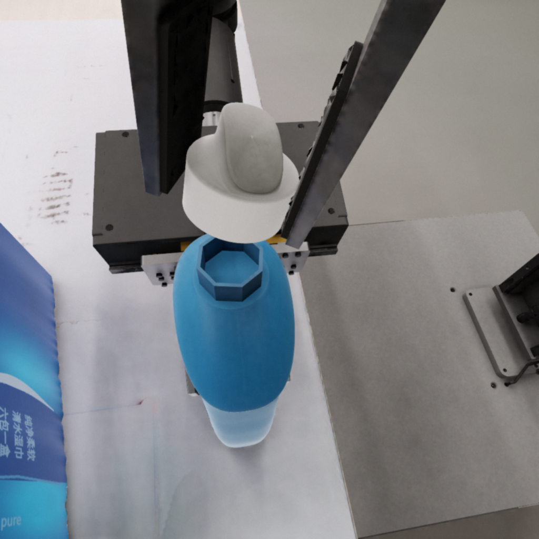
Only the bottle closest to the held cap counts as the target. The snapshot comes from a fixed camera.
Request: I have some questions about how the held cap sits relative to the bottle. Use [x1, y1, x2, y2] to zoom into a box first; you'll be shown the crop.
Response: [140, 90, 410, 360]
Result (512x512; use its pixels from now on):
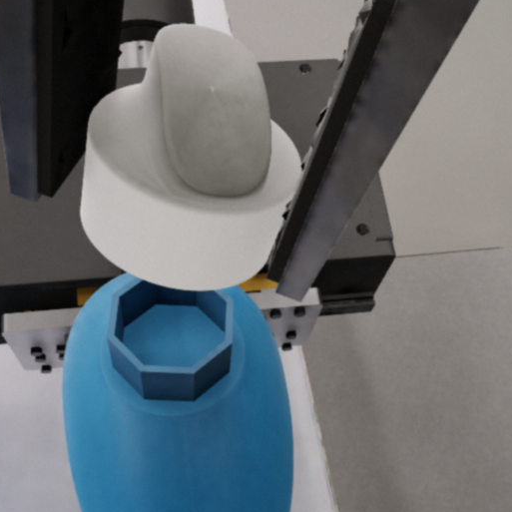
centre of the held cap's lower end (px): [178, 222]
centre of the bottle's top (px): [171, 318]
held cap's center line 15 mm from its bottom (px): [198, 144]
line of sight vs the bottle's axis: 32°
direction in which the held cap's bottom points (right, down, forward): [-0.26, 0.66, 0.70]

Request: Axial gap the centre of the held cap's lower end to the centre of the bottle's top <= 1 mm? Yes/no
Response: no
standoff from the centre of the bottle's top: 31.6 mm
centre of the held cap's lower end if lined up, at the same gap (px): [165, 216]
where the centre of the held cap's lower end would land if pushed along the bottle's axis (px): [181, 323]

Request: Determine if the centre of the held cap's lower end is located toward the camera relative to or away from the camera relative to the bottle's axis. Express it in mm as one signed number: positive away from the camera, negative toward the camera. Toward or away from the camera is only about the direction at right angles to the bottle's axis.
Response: -1.3

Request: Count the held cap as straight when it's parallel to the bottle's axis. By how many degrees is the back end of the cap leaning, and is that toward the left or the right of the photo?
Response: 13°, toward the right.

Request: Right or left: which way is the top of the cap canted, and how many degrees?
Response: Right, 13 degrees

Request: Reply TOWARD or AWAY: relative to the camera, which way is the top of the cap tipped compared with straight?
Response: AWAY

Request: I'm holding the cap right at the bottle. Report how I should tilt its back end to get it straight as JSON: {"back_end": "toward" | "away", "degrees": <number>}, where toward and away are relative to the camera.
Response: {"back_end": "toward", "degrees": 12}
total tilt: 18°
